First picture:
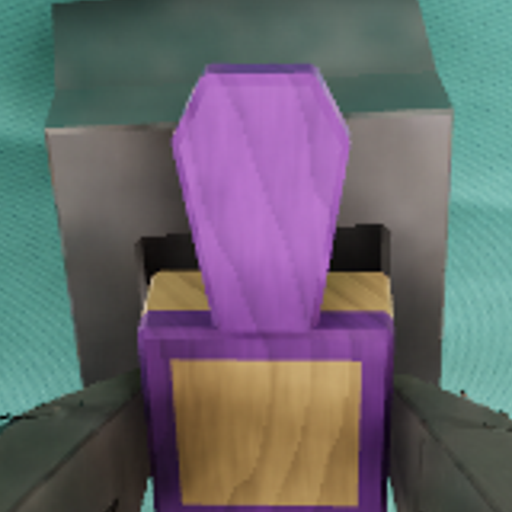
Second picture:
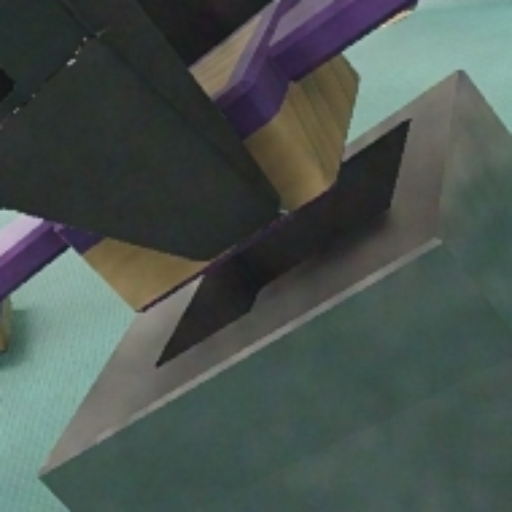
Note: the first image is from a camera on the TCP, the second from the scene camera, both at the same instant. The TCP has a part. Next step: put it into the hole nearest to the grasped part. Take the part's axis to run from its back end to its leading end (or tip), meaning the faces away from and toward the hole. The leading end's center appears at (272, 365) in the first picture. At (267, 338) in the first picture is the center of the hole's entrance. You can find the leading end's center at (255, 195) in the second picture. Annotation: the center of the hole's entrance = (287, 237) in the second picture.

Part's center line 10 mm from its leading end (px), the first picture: (269, 408)
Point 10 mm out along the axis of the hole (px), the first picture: (270, 377)
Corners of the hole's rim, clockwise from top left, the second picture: (221, 243), (412, 115), (385, 229), (151, 372)
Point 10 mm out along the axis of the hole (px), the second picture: (239, 178)
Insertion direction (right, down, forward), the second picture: [0.64, 0.74, 0.23]
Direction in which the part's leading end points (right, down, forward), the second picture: [0.65, 0.70, 0.30]
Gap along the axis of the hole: 6.9 mm
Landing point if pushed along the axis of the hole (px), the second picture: (288, 235)
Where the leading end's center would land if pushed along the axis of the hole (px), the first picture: (270, 338)
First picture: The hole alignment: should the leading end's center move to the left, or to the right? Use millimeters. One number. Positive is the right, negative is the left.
-0.4
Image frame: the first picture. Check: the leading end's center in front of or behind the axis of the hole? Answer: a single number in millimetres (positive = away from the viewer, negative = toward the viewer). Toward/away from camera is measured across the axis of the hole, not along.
+0.1
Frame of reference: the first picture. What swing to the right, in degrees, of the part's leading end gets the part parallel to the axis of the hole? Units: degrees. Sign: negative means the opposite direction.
-4.7
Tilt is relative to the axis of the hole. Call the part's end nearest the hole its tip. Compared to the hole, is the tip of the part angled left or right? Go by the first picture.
Right.
